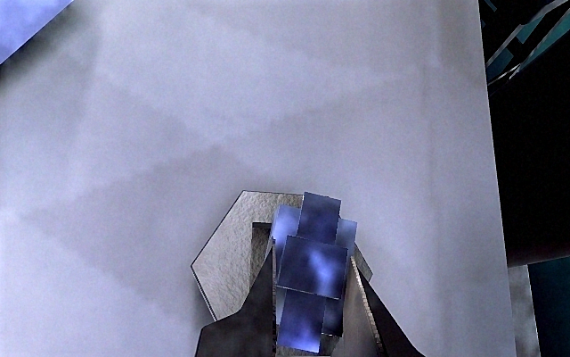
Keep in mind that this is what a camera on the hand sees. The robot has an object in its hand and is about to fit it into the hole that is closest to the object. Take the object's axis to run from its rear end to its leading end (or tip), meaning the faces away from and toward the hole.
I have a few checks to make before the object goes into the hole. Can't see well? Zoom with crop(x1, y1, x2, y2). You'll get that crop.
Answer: crop(170, 117, 410, 357)
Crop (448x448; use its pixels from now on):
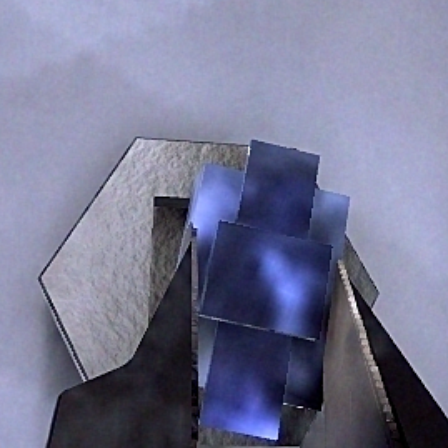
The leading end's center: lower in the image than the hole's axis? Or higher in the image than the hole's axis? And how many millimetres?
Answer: Lower, 2.7 mm
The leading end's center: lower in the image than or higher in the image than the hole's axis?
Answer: Lower
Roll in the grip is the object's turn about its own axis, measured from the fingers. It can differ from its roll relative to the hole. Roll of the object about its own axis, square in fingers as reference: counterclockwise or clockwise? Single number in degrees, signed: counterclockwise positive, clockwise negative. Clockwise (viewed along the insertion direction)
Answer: 0
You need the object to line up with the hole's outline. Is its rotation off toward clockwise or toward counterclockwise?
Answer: It's off toward clockwise.
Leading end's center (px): (245, 289)
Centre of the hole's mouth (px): (214, 285)
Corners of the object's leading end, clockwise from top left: (194, 178), (328, 209), (299, 407), (153, 377)
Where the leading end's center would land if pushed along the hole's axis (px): (221, 303)
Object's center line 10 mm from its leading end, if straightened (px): (262, 279)
